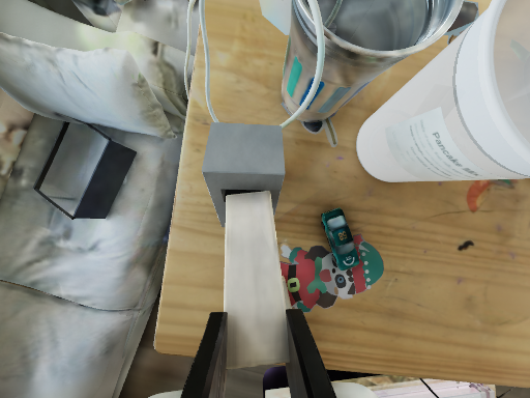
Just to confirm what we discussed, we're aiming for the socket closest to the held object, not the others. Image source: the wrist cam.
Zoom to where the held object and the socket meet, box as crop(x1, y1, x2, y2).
crop(100, 110, 370, 380)
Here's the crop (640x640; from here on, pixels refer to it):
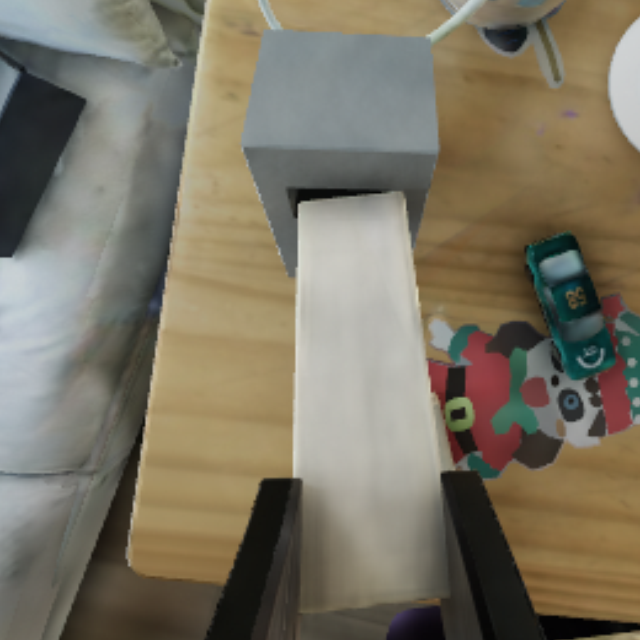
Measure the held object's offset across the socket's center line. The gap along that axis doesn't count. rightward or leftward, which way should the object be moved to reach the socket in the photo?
leftward
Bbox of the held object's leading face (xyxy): [298, 189, 404, 231]
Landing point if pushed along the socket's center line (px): [355, 199]
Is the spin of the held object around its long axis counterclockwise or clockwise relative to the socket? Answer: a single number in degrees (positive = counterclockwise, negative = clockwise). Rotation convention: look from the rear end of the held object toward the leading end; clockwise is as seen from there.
6.1
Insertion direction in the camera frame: [-0.01, -0.87, 0.50]
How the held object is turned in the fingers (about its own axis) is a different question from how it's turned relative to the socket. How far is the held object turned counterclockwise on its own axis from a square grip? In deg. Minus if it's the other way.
5.4
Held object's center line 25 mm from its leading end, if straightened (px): [350, 306]
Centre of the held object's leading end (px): [354, 211]
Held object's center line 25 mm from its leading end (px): [360, 303]
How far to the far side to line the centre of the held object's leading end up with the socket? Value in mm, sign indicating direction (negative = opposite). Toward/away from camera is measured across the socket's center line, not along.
3.1
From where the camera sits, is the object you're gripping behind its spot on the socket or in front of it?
In front
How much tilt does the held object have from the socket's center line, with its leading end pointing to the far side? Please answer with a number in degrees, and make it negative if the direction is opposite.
4.0
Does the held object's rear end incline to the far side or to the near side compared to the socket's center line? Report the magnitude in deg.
Near side, 4.0°
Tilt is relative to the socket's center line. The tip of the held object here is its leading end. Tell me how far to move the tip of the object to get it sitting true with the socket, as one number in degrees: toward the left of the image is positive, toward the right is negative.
-4.6°
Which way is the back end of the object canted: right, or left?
It's canted right.
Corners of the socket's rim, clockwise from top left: [285, 187], [392, 190], [388, 220], [293, 217]
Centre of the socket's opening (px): [340, 204]
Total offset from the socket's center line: 4.8 mm
